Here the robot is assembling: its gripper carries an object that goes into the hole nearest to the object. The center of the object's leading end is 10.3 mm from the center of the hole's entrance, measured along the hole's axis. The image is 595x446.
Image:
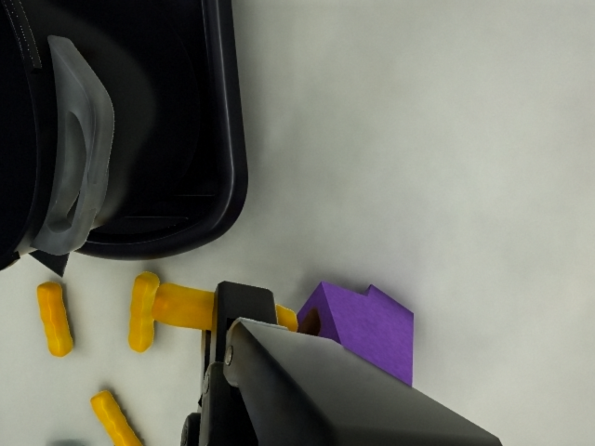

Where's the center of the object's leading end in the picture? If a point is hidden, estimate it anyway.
[294, 327]
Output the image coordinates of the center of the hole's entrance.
[309, 328]
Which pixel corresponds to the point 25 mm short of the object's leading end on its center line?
[233, 316]
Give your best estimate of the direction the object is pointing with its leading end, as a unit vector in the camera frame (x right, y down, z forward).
[0.91, 0.27, 0.33]
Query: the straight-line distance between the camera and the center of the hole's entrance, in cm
16.6 cm
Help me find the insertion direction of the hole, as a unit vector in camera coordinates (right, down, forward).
[0.85, 0.35, 0.38]
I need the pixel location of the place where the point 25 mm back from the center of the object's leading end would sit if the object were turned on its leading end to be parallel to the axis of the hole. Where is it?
[236, 311]
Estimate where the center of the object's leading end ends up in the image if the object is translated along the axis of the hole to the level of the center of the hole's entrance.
[316, 334]
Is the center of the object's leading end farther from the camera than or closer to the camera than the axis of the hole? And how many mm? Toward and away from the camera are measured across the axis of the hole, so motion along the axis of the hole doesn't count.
6 mm closer
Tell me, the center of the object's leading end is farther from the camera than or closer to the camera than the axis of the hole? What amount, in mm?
6 mm closer
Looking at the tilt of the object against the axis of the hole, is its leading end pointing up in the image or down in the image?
Up
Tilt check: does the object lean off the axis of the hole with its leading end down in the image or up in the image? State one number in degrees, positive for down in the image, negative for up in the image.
-4
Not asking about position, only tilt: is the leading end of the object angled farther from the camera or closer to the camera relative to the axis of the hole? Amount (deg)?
5 degrees closer
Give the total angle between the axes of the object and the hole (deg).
6
